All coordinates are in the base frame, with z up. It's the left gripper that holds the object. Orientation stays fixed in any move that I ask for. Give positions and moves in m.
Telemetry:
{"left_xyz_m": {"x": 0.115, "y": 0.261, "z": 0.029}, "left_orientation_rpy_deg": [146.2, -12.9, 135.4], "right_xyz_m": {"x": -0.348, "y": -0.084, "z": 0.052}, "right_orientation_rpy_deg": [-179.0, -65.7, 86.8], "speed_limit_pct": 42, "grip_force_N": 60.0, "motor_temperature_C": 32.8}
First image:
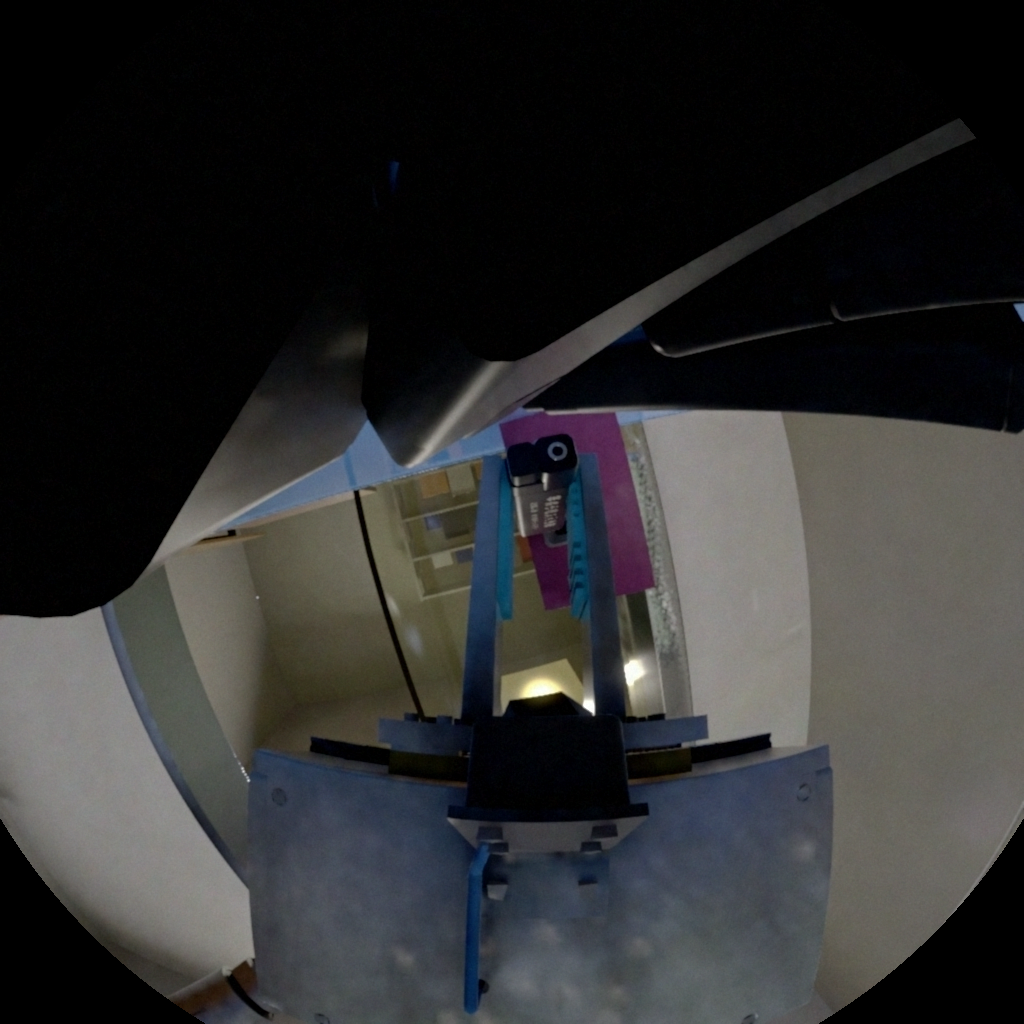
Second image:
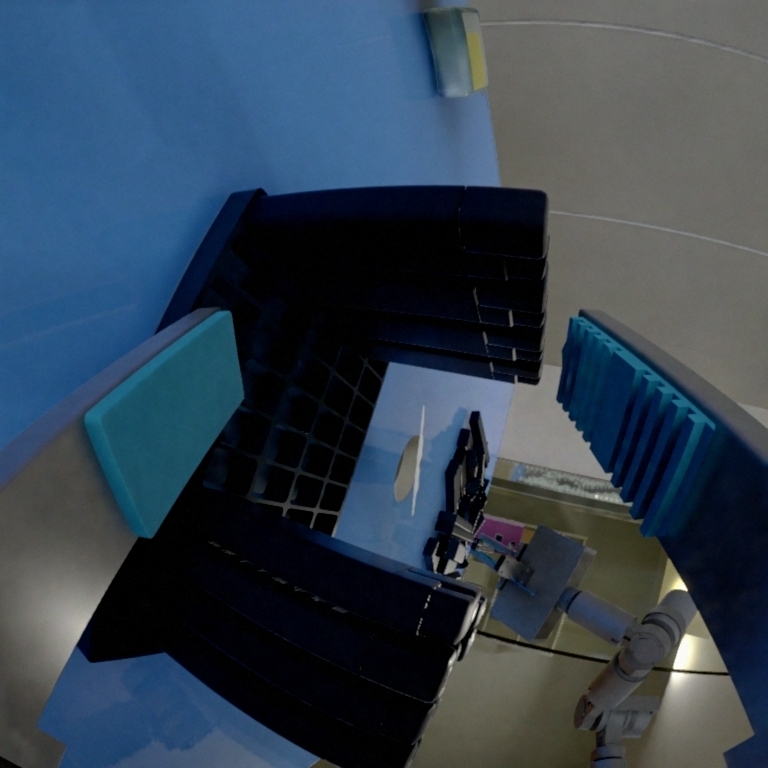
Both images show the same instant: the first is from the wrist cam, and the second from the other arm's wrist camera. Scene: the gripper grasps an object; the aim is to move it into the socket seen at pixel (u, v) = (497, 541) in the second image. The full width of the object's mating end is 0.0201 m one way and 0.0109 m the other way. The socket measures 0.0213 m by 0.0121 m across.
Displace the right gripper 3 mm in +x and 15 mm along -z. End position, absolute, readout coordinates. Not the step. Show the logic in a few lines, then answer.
Now at {"x": -0.348, "y": -0.084, "z": 0.052}
Move by {"x": 0.003, "y": 0.000, "z": -0.015}
x: -0.348 + 0.003 = -0.345
y: -0.084 + 0.000 = -0.084
z: 0.052 - 0.015 = 0.037
Answer: {"x": -0.345, "y": -0.084, "z": 0.037}
